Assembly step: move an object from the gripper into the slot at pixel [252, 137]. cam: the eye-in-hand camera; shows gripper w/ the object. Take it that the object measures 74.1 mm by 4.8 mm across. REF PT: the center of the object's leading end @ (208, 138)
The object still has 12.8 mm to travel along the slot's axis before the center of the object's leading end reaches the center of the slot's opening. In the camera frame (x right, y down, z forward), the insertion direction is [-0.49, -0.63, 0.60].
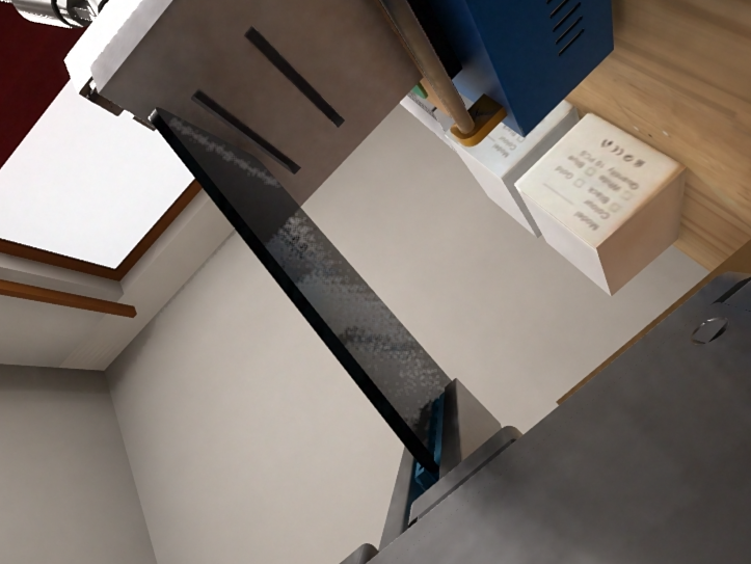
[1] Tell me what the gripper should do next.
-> Tilt the object's back end 6° to the left and 18° nearer to the camera, pivoting on its leading end. Shift the object 17.8 mm to the right and 20.9 mm further from the camera. Then push it straight in.
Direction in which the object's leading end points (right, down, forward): [-0.63, -0.71, 0.32]
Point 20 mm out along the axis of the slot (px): (267, 157)
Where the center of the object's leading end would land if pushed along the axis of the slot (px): (201, 125)
